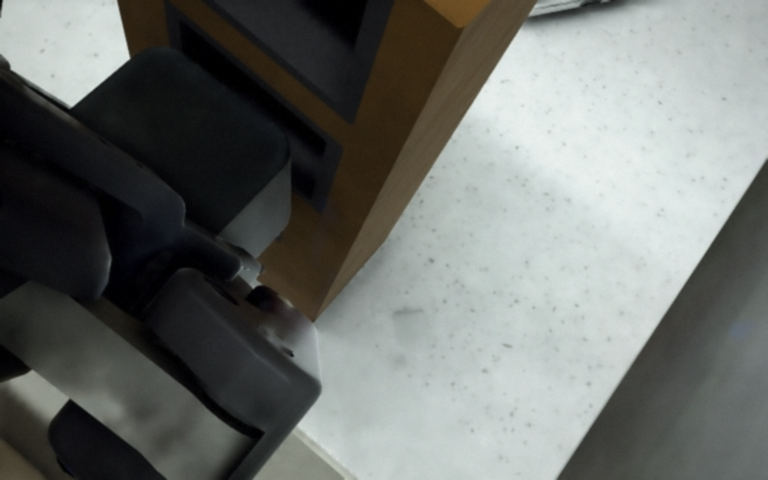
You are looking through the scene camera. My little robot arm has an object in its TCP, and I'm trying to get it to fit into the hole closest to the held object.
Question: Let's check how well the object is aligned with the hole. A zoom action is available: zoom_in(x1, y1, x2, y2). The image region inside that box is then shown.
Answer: zoom_in(40, 0, 400, 360)
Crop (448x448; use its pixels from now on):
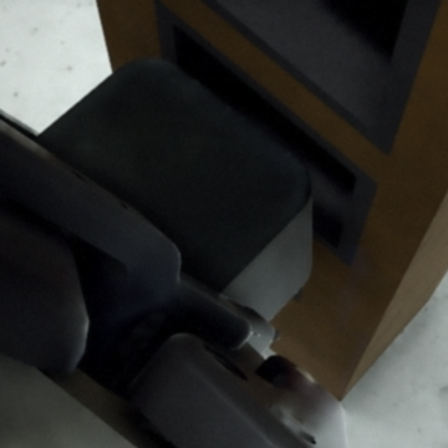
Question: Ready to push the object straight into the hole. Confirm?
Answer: Not yet. Roll the object 5° clockwise, as seen from its rear end. Then guide it straight in.
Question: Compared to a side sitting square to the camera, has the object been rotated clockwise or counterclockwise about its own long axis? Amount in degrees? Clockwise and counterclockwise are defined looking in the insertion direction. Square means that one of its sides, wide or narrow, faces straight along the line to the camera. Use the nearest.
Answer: 23° counterclockwise
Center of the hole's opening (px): (261, 145)
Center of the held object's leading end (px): (245, 159)
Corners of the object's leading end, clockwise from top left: (165, 51), (316, 169), (314, 252), (187, 151)
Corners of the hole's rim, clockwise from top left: (172, 22), (357, 176), (336, 249), (183, 120)
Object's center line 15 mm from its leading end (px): (197, 205)
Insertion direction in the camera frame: [0.62, -0.70, 0.35]
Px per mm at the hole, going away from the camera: 1.6
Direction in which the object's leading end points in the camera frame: [0.62, -0.70, 0.36]
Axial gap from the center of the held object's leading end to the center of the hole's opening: 5.1 mm
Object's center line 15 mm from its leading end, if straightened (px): (197, 205)
